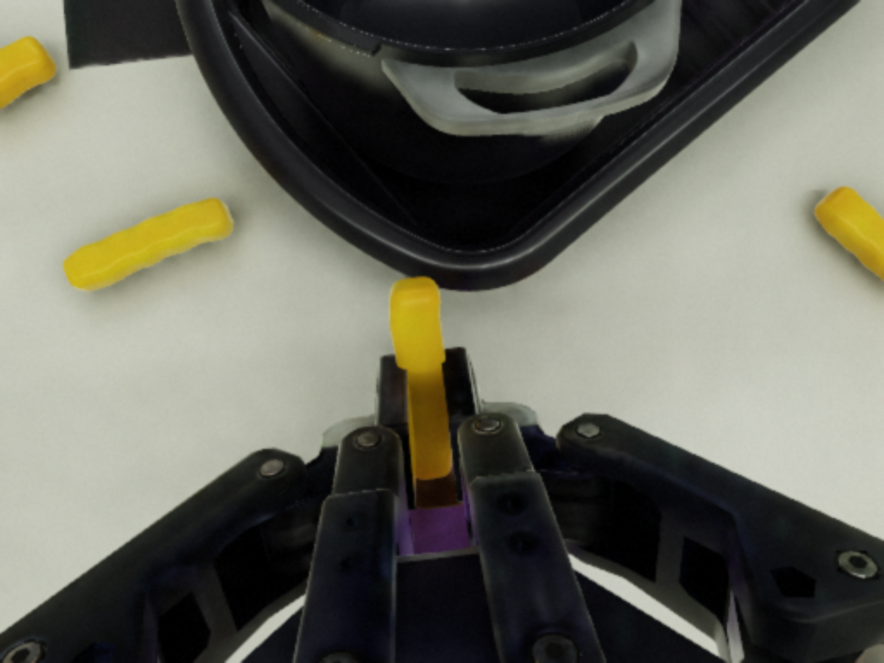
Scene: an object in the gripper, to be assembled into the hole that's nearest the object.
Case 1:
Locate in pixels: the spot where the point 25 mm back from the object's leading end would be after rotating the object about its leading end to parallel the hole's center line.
(423,389)

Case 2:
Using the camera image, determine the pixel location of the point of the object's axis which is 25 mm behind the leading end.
(423,389)

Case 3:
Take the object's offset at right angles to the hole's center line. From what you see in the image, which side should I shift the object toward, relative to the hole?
The right

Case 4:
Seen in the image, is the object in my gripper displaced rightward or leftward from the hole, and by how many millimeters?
Leftward, 1.7 mm

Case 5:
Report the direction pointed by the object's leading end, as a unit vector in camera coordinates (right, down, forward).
[0.07, 0.91, 0.42]

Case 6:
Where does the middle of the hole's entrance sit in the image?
(439,489)

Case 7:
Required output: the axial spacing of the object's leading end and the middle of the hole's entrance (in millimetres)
2.8

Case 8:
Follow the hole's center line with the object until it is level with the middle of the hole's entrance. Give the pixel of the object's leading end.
(431,479)

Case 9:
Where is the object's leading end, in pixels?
(431,471)

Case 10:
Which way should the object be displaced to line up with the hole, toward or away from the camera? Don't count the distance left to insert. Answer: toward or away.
toward

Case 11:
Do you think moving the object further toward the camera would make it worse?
No

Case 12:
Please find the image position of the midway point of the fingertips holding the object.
(424,386)
